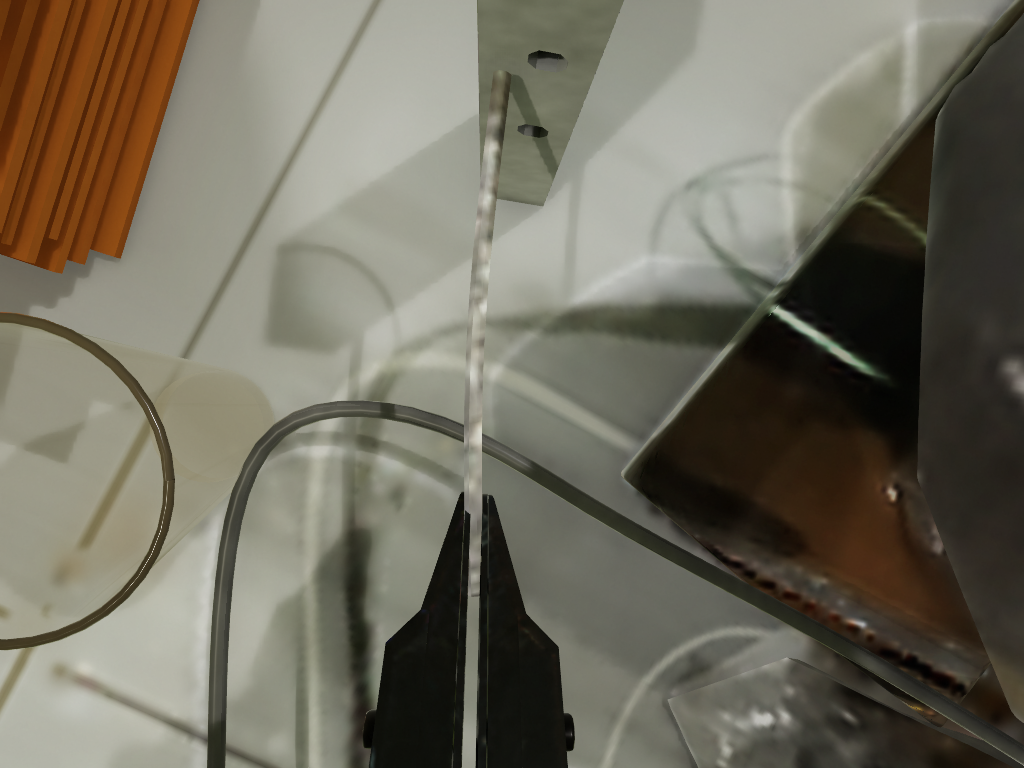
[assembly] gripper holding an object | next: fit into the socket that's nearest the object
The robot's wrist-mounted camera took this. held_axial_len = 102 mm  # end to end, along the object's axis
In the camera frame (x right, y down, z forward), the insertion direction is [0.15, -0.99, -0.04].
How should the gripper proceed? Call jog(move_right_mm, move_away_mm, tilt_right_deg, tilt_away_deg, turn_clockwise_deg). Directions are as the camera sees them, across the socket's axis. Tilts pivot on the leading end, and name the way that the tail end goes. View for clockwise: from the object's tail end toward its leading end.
jog(8.3, -1.6, -6, 0, 0)
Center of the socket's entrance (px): (547, 61)
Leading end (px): (502, 74)
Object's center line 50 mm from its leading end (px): (489, 333)
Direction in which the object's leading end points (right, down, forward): [0.05, -1.00, -0.04]
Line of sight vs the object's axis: 63 degrees
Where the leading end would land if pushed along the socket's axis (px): (504, 58)
